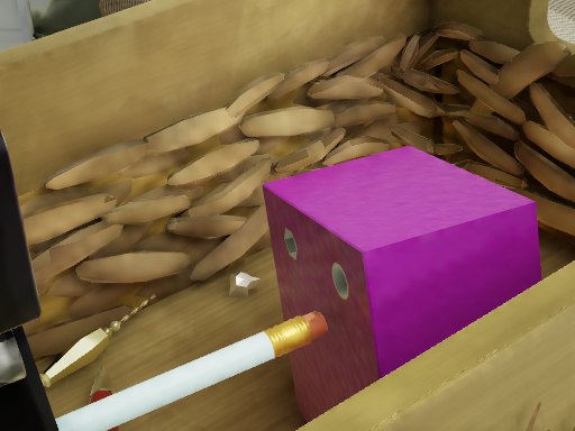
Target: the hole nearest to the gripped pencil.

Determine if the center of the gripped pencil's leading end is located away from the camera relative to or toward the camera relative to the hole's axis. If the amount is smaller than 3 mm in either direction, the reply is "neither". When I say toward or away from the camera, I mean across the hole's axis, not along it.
Away

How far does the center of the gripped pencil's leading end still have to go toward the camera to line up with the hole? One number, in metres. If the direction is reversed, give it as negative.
+0.0049

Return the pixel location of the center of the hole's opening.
[340, 281]

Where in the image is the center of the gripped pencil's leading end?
[322, 321]

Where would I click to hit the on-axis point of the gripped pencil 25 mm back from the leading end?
[236, 358]

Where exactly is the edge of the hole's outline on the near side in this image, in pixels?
[345, 279]

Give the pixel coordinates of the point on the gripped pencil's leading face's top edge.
[317, 309]

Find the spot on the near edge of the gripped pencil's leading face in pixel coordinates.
[326, 320]

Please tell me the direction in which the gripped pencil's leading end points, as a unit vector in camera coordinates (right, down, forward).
[0.88, -0.34, 0.33]

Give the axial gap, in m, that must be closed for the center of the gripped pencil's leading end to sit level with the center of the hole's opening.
0.0062 m

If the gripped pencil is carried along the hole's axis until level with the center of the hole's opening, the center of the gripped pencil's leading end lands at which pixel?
[343, 315]
